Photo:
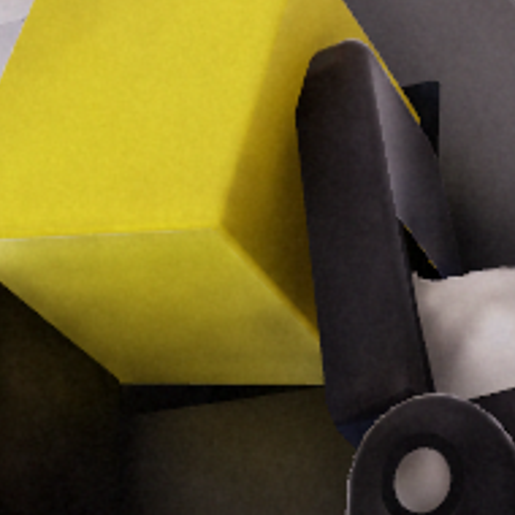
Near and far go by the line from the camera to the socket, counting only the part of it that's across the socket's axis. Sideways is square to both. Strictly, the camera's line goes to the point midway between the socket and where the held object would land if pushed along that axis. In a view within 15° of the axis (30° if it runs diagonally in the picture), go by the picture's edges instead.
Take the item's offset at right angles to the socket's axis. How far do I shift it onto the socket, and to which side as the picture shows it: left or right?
2.1 mm to the right
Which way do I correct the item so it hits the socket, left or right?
right
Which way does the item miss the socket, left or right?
left
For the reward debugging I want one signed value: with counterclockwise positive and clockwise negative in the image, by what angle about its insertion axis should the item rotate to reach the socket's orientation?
9.3°
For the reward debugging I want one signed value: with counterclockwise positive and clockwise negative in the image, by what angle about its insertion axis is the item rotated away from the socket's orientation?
-9.3°
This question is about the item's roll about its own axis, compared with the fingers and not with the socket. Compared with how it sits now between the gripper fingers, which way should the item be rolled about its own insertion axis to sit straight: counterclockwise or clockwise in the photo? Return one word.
counterclockwise
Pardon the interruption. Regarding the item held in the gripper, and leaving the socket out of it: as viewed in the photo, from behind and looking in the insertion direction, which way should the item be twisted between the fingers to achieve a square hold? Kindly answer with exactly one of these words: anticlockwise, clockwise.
anticlockwise
